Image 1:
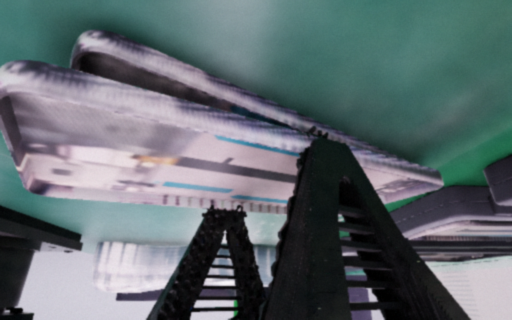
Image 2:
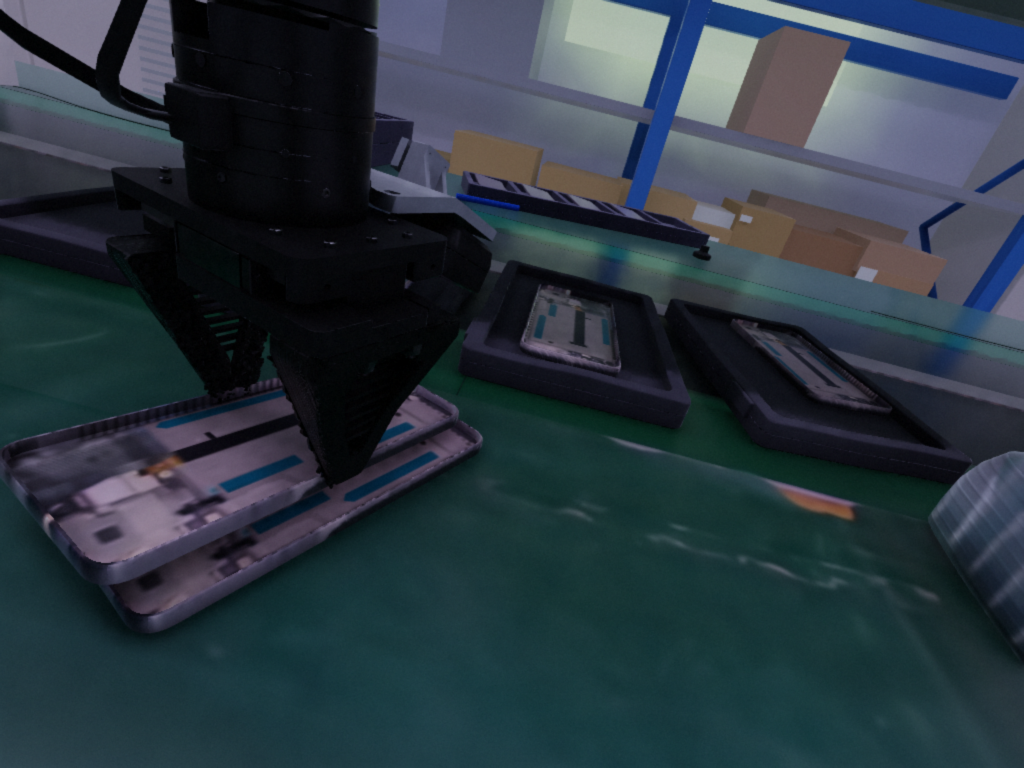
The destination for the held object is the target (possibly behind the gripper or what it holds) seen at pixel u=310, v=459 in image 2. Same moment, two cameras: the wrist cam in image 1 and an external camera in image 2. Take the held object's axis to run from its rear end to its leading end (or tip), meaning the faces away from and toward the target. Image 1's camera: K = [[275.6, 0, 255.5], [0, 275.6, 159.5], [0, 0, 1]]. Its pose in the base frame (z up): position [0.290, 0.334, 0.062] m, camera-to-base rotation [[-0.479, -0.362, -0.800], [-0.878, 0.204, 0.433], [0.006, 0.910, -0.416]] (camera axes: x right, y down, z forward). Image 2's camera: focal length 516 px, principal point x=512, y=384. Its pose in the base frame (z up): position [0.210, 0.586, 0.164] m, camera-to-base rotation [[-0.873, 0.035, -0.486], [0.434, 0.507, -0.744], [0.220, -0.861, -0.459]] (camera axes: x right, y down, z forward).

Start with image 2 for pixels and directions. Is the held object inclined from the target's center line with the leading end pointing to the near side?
Yes
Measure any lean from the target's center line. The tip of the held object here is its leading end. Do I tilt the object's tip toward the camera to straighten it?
No.
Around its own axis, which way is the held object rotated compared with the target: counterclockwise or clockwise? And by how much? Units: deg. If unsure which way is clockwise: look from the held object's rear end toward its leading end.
Counterclockwise, 3°
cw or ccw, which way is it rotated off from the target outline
ccw
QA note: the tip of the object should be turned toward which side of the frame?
Right
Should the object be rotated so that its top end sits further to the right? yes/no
no
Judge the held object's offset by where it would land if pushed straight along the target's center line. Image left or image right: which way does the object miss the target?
Image left
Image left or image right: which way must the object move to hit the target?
Image right
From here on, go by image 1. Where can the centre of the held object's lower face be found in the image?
x=261, y=172
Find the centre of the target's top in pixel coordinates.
x=262, y=167
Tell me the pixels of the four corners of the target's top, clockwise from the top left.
x=70, y=35, x=425, y=178, x=321, y=208, x=57, y=153
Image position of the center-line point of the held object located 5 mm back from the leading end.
x=261, y=183
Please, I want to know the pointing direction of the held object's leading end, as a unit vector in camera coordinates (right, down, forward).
[-0.06, -0.92, 0.39]
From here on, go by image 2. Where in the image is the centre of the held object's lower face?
x=280, y=440
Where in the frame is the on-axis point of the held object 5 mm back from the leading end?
x=281, y=430
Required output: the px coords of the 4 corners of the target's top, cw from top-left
x=39, y=491, x=394, y=376, x=490, y=438, x=136, y=631
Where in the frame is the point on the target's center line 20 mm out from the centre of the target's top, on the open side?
x=312, y=422
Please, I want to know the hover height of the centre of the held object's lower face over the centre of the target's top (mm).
8 mm
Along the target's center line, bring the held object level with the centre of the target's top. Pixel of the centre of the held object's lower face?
x=280, y=455
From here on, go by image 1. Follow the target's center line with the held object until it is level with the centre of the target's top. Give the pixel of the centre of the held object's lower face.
x=260, y=156
